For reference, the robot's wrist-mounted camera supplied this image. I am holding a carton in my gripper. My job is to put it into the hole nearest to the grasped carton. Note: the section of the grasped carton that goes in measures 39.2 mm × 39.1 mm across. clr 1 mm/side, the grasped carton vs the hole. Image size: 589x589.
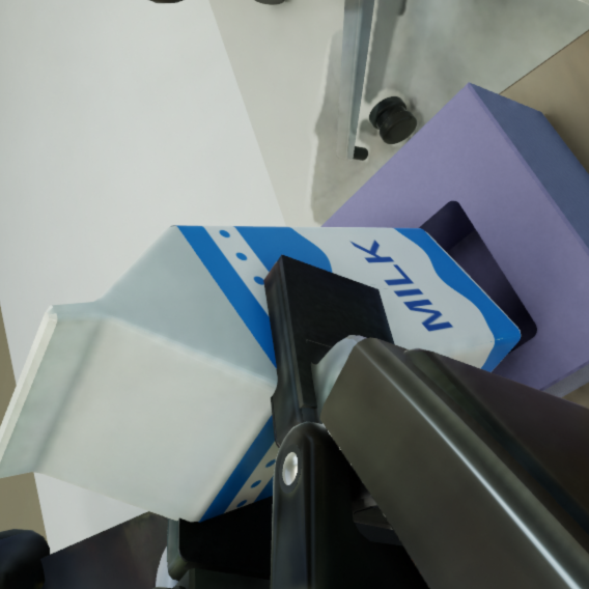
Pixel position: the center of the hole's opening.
(437, 306)
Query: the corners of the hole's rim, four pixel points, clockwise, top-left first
(351, 285), (454, 196), (542, 332), (420, 411)
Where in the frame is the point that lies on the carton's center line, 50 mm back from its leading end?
(291, 354)
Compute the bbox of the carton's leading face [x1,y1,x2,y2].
[353, 227, 529, 434]
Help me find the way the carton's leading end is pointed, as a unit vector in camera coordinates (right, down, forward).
[0.71, -0.04, 0.70]
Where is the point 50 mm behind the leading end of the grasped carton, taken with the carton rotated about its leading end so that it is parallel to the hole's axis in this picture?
(299, 345)
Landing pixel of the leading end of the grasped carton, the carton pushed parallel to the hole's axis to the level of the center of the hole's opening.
(442, 329)
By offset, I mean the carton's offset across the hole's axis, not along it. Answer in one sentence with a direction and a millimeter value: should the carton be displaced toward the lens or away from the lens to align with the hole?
It should be displaced 1 mm away from the lens.
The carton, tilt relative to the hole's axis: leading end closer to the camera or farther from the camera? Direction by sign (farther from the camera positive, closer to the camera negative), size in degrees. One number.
-2.8
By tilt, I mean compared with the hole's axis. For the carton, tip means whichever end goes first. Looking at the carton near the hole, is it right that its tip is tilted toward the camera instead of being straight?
Yes
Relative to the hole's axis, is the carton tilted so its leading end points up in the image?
yes
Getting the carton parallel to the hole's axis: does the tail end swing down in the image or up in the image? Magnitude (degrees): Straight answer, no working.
up, 1.8°
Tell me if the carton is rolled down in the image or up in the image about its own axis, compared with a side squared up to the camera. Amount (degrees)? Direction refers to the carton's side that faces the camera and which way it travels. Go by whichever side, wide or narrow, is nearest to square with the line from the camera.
up, 35.9°
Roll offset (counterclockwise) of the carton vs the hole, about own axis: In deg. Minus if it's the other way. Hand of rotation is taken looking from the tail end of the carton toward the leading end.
12.7
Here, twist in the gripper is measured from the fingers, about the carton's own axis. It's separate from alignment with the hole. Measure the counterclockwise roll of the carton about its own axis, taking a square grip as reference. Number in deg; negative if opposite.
3.7
